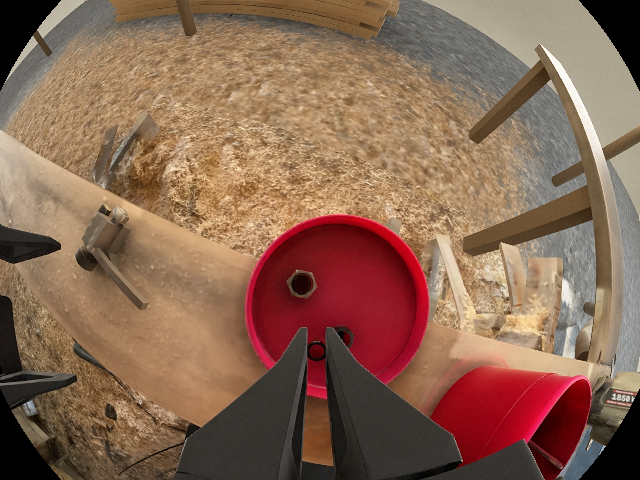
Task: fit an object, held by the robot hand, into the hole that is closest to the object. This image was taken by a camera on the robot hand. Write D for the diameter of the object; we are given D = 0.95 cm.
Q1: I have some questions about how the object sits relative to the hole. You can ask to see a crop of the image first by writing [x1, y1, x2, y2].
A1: [260, 270, 390, 400]
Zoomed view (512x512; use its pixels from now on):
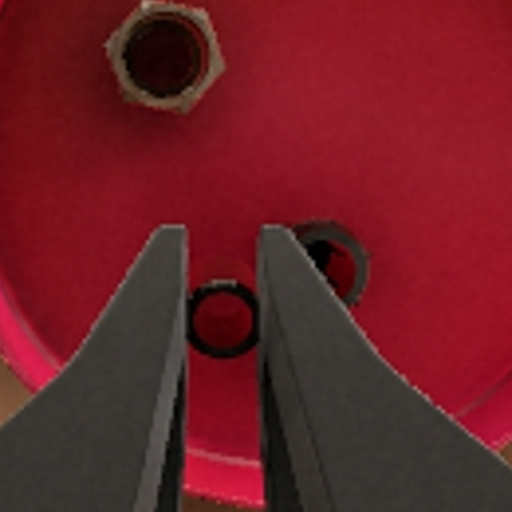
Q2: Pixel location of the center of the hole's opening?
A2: (323, 273)
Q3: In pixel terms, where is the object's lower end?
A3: (222, 291)
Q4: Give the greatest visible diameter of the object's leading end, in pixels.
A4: 75 px
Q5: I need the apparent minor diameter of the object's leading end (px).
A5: 71 px
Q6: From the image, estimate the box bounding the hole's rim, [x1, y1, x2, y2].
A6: [289, 240, 356, 305]
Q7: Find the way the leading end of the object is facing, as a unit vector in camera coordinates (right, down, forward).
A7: [-0.02, 0.20, 0.98]
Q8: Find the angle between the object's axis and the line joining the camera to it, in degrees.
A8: 13 degrees
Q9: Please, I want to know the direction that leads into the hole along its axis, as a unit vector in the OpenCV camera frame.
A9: [-0.12, 0.22, 0.97]
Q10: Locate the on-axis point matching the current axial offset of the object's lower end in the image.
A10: (354, 299)
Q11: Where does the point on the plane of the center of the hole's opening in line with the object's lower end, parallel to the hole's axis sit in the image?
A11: (208, 265)
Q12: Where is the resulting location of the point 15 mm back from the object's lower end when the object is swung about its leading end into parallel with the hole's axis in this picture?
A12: (236, 318)
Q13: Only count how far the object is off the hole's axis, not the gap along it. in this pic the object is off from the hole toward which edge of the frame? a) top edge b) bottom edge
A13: a
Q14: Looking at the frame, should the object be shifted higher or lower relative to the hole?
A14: Lower
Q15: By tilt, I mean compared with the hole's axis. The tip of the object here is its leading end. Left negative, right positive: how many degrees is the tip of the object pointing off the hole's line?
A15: 6°
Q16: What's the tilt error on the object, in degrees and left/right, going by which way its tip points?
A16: 6° right
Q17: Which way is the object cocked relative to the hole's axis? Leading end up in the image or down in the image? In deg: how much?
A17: up, 1 degree
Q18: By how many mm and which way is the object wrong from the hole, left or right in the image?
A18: 17 mm left
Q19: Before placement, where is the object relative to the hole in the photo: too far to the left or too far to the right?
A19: It's too far to the left.
